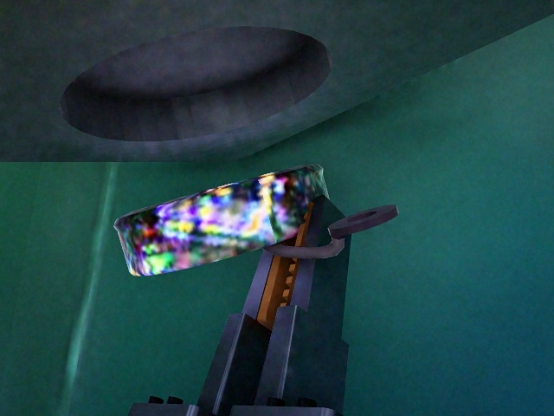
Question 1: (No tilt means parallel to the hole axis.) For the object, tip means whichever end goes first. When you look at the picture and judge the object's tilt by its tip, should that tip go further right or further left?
The tip should go further right.

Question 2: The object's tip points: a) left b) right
a

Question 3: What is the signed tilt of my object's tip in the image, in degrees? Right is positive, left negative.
-3°

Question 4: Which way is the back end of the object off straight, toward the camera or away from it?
Away from the camera, by 9°.

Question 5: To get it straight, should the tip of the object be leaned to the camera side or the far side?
Lean it 9° to the far side.

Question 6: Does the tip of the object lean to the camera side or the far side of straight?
It leans to the camera side, by 9°.

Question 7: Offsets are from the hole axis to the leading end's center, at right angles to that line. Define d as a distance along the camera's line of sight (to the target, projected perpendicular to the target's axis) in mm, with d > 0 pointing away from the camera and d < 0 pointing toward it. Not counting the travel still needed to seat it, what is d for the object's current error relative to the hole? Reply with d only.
33.5

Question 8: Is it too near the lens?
No
